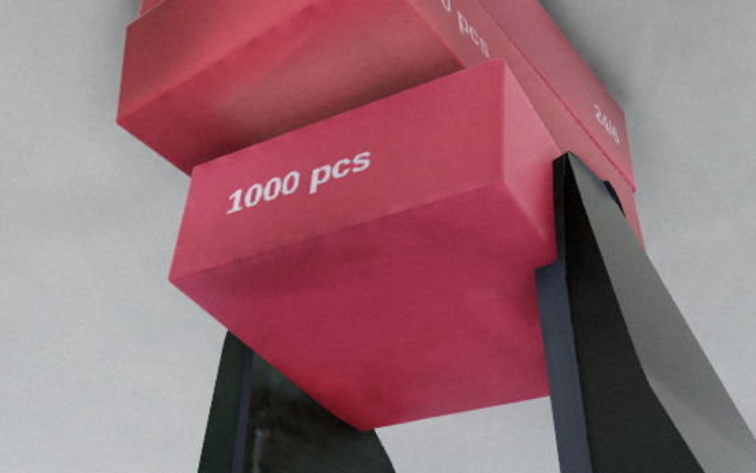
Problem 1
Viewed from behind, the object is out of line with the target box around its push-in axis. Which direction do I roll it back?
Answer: Counterclockwise
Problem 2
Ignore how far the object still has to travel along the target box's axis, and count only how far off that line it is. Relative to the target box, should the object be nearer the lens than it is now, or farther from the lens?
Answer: Farther
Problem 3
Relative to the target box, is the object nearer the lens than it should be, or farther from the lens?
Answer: Nearer
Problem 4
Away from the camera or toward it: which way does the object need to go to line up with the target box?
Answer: away
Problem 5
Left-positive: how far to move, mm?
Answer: 1.2 mm
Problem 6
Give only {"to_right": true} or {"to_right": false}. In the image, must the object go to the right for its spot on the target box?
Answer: {"to_right": false}
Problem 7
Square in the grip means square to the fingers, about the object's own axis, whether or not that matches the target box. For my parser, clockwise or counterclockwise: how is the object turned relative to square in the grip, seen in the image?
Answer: clockwise
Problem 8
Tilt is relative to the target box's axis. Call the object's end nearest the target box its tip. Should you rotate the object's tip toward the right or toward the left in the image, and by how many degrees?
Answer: Toward the left, 5°
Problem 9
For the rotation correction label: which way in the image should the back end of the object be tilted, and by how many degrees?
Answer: Right, 5°
